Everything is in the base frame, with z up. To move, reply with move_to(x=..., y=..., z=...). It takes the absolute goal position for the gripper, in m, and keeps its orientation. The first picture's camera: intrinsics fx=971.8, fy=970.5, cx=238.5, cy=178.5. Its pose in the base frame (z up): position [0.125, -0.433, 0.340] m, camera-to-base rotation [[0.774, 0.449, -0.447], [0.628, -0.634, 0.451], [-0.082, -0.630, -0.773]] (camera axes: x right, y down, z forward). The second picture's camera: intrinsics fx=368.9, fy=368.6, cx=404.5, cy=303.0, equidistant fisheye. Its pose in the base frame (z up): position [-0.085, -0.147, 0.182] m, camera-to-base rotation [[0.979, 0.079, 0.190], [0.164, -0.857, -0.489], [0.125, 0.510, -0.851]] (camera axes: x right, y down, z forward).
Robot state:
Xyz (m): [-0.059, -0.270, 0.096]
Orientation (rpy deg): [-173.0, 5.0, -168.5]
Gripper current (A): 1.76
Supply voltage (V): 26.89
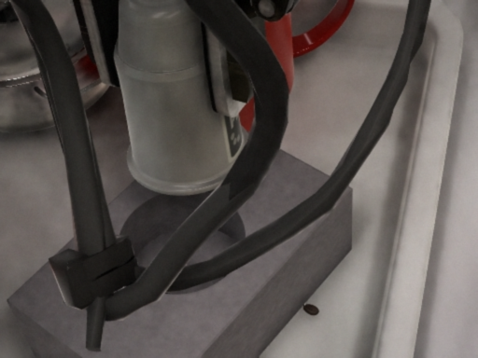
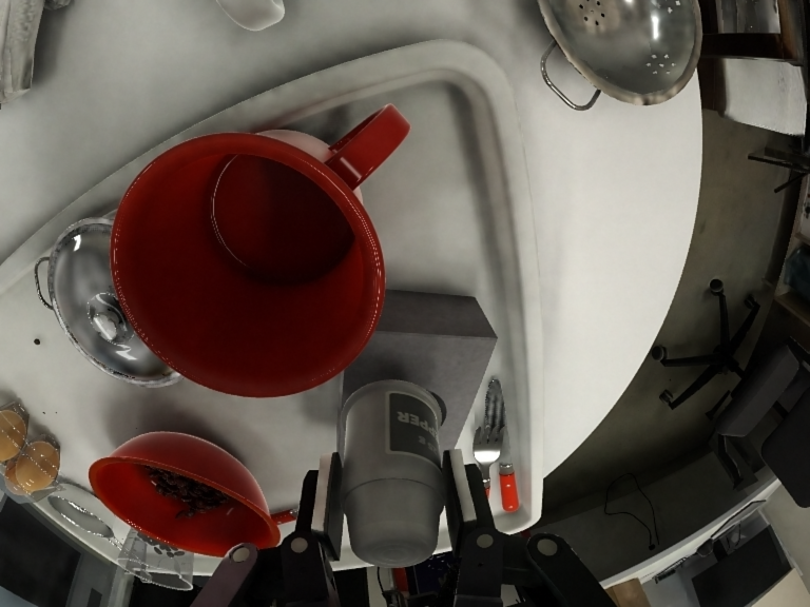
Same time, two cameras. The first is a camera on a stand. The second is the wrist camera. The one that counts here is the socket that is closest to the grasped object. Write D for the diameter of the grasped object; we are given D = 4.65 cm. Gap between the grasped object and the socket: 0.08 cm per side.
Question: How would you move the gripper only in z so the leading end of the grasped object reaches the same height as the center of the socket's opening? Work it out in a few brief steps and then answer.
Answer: Now at [-0.059, -0.270, 0.096]
Move by [0.000, 0.000, -0.020]
x: -0.059 + 0.000 = -0.059
y: -0.270 + 0.000 = -0.270
z: 0.096 - 0.020 = 0.076
Answer: move_to(x=-0.059, y=-0.270, z=0.076)

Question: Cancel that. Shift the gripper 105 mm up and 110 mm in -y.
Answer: move_to(x=-0.059, y=-0.380, z=0.201)
